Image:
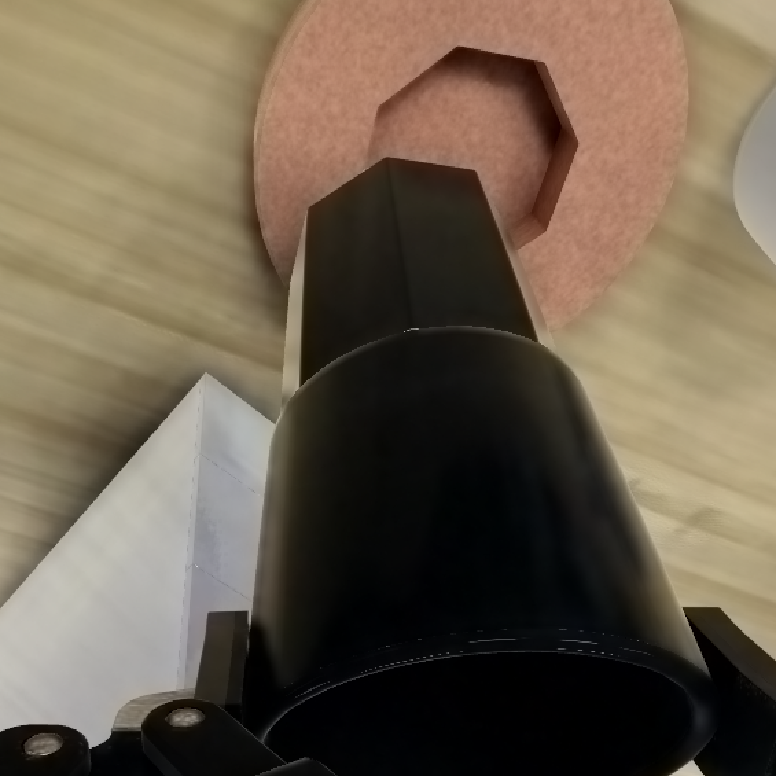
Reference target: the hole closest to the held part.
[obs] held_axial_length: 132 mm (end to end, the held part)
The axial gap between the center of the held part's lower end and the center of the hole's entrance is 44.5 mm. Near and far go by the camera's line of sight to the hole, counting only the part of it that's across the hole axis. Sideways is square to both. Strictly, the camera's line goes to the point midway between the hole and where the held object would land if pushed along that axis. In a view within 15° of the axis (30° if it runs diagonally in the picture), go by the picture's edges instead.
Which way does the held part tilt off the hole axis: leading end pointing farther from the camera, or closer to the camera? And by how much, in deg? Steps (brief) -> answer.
Leading end at [397, 259]
50 mm back along its center line: [418, 405]
If it were straight, that would be at [429, 349]
The difference has a component of 48.4 px farther from the camera
At about 4.22 px/mm, that's 48.4 / 4.22 = 11.5 mm
Its tail end leans asin(11.5 / 50) = 13° that way, so its leading end points closer to the camera
Answer: 13° closer

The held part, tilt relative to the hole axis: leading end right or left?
right

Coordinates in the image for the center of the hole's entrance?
[465, 171]

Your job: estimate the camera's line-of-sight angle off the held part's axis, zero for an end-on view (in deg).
37

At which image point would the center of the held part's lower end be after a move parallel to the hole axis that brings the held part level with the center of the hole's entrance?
[377, 201]
